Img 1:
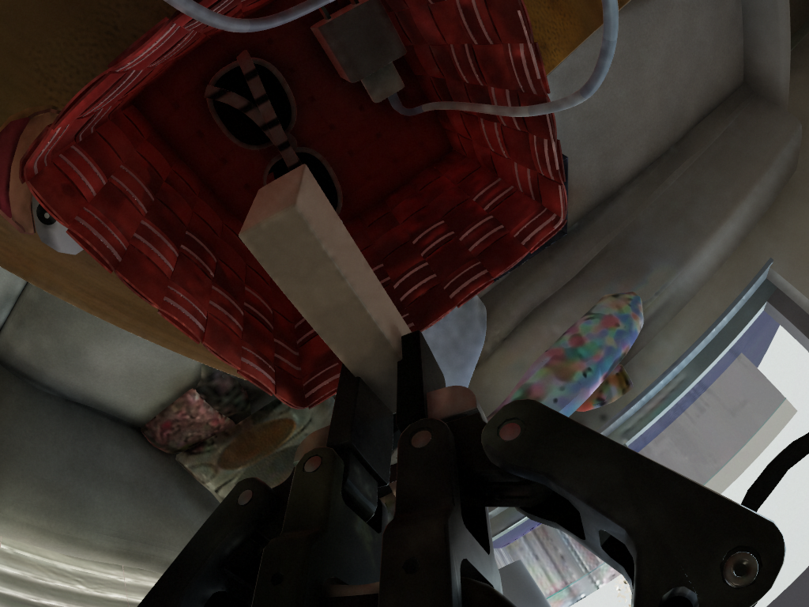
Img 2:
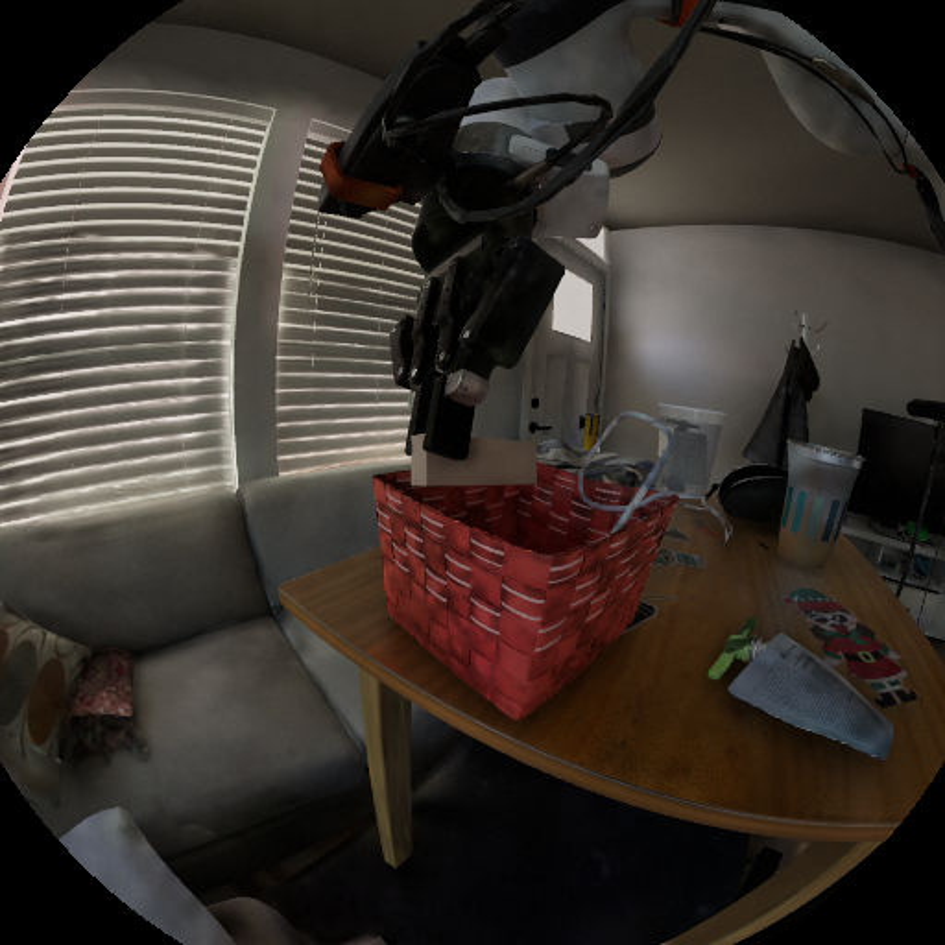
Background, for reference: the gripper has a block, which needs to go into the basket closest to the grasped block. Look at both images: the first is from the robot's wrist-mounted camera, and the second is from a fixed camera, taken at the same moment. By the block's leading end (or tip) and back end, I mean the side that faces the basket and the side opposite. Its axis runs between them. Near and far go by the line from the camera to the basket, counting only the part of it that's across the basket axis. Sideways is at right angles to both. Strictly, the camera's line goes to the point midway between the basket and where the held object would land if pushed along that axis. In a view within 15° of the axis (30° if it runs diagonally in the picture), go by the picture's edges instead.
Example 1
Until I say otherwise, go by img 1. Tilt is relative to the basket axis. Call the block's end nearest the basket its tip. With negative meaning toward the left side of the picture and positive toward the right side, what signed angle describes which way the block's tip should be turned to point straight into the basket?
-14°
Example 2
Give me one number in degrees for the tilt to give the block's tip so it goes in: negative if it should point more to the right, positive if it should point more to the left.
+14°
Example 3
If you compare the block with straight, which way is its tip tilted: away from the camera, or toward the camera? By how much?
Away from the camera, 6 degrees
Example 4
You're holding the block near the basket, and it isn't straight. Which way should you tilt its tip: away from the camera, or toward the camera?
toward
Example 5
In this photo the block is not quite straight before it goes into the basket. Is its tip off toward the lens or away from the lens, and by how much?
Away from the lens, 6°
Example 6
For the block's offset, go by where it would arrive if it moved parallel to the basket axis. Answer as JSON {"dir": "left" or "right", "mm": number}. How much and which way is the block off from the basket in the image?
{"dir": "left", "mm": 13.8}
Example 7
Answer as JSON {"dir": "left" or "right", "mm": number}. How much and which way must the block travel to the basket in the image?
{"dir": "right", "mm": 13.8}
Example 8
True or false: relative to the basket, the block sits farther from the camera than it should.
True
